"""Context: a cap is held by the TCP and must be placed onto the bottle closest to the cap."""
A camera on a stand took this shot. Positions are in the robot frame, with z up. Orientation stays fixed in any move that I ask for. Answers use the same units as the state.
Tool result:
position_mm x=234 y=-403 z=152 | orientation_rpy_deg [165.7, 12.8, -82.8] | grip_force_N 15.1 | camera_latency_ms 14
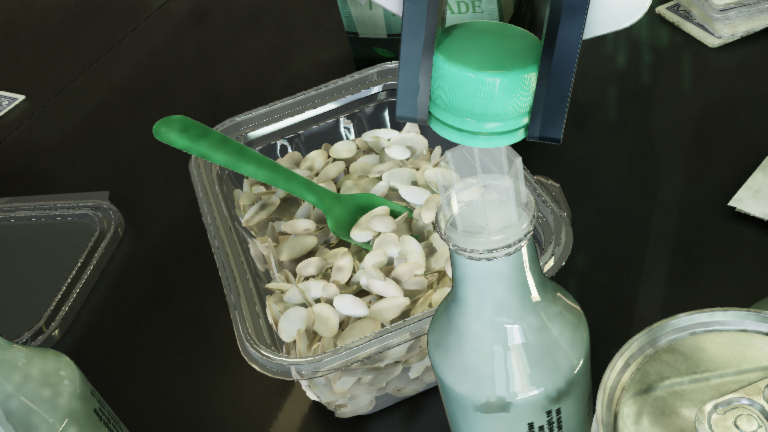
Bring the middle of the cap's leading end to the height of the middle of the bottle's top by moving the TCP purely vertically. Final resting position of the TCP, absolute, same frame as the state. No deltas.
x=234 y=-403 z=138
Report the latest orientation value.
[165.7, 12.8, -82.8]
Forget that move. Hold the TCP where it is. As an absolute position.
x=234 y=-403 z=152
